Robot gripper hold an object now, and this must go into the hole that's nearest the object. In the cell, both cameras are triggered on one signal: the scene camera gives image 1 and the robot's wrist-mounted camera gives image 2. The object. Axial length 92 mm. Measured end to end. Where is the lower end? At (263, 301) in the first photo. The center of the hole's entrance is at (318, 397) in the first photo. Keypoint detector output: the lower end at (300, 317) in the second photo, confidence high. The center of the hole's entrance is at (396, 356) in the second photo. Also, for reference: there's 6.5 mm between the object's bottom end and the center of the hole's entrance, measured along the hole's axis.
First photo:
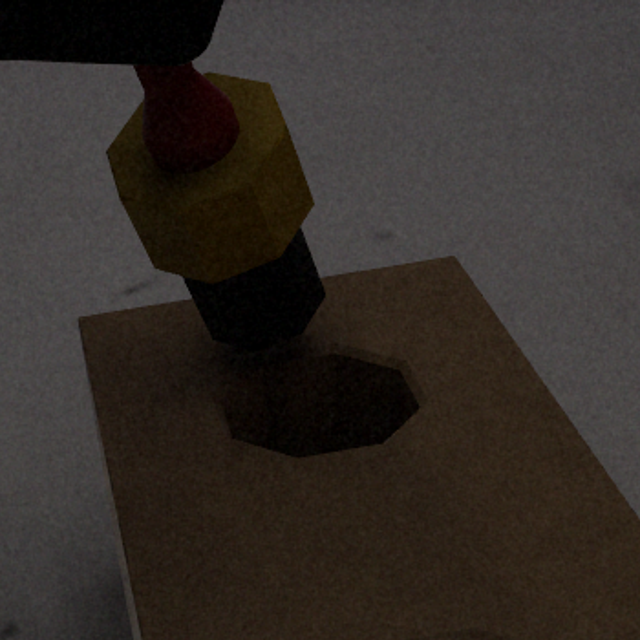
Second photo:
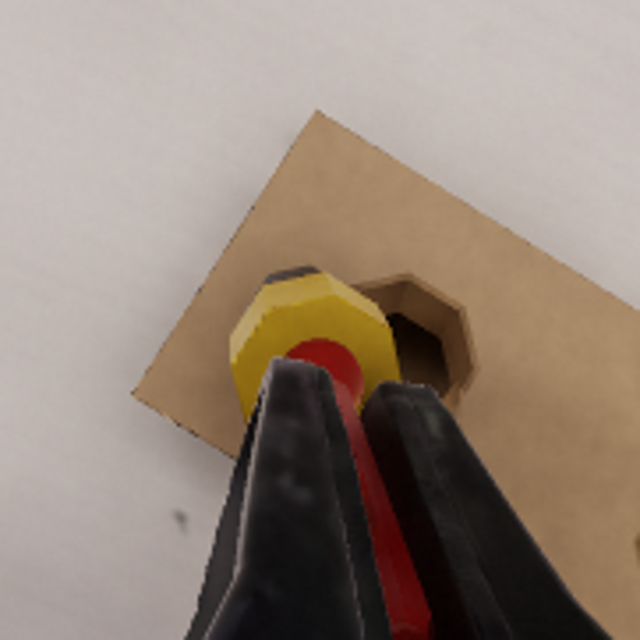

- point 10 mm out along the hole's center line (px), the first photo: (313, 327)
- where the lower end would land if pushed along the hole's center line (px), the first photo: (267, 344)
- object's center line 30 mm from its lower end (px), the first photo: (194, 138)
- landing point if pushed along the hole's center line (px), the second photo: (303, 323)
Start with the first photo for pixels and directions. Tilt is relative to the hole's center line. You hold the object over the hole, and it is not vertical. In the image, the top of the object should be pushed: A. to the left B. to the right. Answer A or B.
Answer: B
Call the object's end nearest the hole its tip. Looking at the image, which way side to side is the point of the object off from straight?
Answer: Right
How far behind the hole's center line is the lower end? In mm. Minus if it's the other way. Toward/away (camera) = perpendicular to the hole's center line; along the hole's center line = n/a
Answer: 14.9
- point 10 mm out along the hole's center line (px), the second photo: (398, 349)
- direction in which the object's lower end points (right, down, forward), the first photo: [0.29, 0.51, 0.81]
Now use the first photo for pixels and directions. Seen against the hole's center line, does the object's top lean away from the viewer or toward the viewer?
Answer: toward
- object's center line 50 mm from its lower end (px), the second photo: (335, 436)
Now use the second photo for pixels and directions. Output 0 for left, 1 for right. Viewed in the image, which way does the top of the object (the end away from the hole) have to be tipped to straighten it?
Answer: 0
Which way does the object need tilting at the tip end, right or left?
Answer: Right
